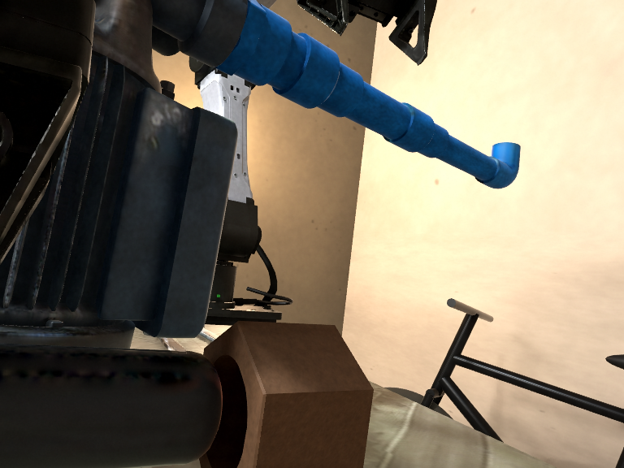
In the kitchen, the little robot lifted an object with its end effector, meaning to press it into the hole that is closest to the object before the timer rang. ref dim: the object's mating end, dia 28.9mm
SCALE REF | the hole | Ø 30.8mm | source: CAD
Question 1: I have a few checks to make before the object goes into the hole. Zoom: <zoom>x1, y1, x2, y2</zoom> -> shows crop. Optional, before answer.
<zoom>10, 138, 340, 468</zoom>
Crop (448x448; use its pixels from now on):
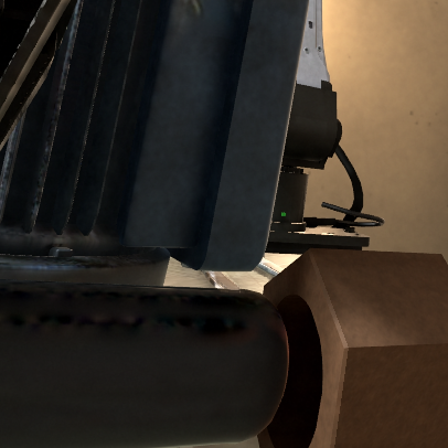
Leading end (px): (271, 362)
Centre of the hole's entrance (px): (289, 374)
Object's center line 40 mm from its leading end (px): (48, 367)
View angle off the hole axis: 68 deg
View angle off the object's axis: 68 deg
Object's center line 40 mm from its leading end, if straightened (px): (47, 374)
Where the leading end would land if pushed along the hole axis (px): (278, 362)
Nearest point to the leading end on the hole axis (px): (281, 375)
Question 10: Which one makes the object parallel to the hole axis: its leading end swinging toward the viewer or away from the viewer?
Toward
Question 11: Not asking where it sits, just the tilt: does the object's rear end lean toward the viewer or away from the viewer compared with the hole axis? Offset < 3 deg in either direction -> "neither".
neither
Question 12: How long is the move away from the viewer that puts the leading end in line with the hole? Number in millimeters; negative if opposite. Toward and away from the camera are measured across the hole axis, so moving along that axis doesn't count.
-5.8
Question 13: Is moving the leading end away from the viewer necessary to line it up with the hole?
No
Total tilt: 2 deg
